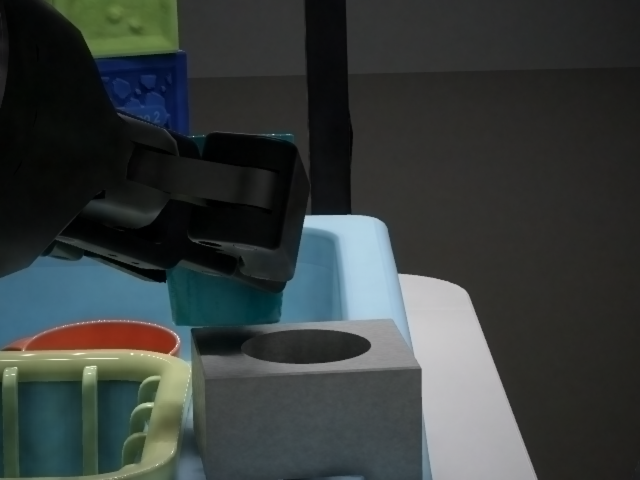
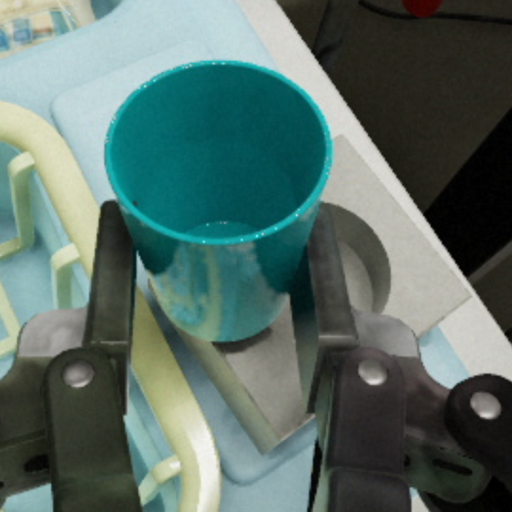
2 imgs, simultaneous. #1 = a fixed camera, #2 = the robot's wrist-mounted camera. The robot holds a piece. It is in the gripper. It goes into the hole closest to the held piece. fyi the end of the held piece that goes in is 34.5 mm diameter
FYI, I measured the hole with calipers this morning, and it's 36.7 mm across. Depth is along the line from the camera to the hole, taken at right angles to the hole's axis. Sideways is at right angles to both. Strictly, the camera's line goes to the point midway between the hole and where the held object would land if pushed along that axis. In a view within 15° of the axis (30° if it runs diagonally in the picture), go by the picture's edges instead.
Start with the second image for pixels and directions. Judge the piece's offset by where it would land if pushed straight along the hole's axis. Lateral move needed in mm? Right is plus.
19 mm

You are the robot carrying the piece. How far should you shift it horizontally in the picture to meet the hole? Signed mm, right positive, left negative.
+19 mm

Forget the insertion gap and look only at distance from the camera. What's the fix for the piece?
Move it away from the camera.

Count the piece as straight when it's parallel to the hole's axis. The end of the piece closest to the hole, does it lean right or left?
It leans right.

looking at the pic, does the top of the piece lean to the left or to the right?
left

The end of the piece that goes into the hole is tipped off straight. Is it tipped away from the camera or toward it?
toward
